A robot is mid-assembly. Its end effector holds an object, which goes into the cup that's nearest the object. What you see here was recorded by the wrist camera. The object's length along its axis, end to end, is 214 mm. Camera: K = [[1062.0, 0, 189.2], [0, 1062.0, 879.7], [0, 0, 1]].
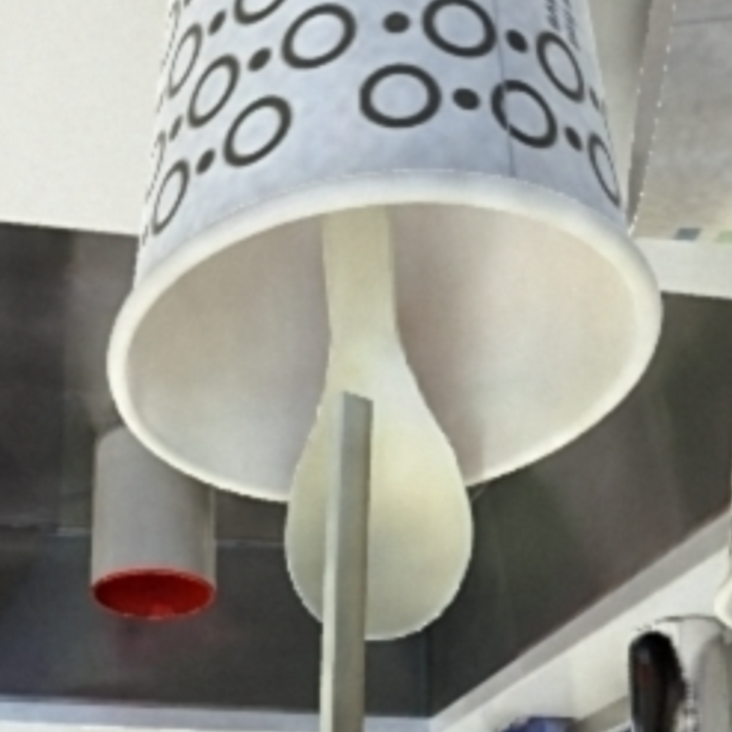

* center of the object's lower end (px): [352, 400]
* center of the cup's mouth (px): [372, 384]
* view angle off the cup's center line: 59°
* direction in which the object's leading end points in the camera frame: [0.02, -1.00, 0.10]
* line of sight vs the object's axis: 60°
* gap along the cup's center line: 2.3 mm
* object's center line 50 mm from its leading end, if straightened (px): [356, 687]
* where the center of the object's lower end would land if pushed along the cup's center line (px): [351, 387]
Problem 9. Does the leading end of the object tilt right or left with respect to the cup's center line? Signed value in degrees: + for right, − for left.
1
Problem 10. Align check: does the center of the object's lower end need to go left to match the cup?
no
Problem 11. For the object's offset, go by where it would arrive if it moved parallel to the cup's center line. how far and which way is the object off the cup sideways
3.4 mm left
